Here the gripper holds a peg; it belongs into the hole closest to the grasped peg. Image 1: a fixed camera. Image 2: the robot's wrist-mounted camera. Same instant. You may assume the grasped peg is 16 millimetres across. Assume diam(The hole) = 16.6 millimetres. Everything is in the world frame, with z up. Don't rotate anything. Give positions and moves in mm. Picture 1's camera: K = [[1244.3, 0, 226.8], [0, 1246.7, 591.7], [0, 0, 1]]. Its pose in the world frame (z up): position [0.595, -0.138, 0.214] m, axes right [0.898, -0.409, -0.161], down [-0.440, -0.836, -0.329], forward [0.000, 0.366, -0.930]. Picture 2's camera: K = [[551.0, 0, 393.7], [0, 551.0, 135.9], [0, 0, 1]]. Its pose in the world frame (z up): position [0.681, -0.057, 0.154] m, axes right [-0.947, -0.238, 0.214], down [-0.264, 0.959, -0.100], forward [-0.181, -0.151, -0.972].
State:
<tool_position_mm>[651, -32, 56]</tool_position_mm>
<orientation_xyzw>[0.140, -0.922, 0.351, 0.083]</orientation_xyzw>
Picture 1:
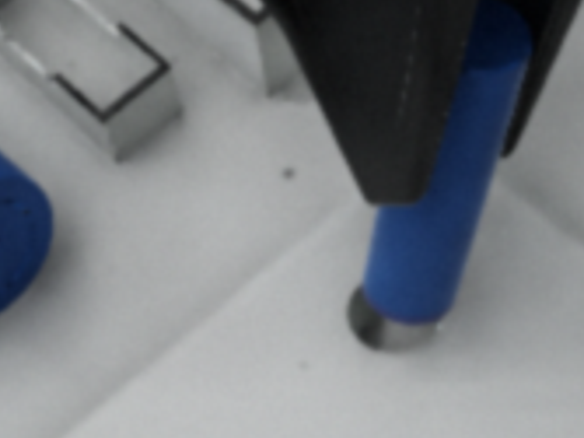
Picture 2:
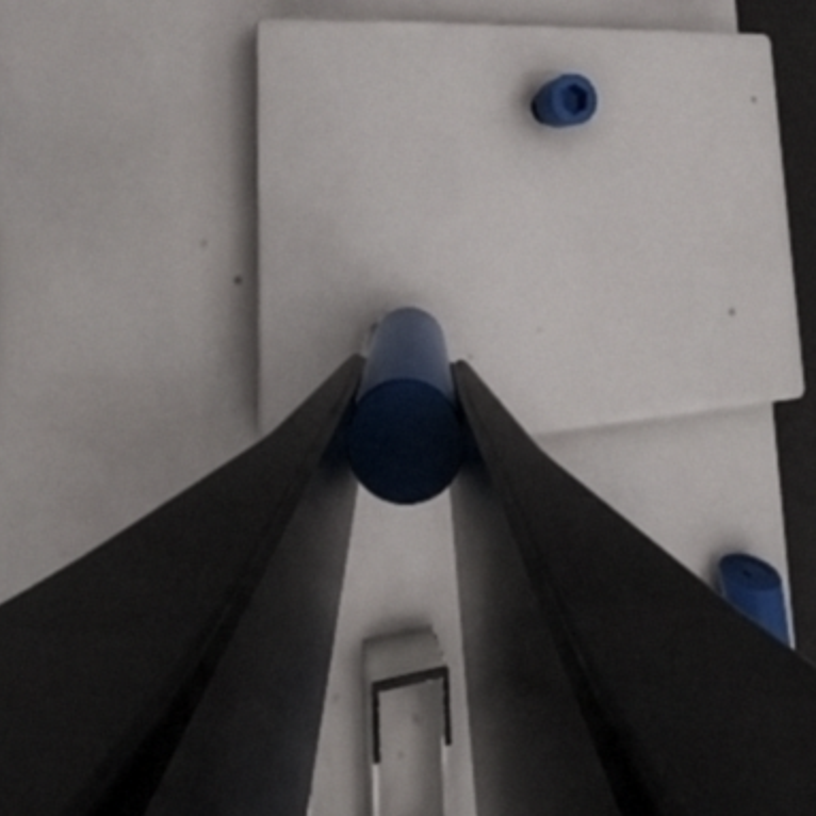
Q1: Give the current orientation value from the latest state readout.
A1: [0.140, -0.922, 0.351, 0.083]
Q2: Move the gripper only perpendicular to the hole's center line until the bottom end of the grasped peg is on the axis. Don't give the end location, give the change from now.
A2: [-1, 4, 0]
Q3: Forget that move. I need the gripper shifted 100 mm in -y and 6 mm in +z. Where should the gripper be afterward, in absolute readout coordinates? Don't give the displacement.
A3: [651, -132, 62]
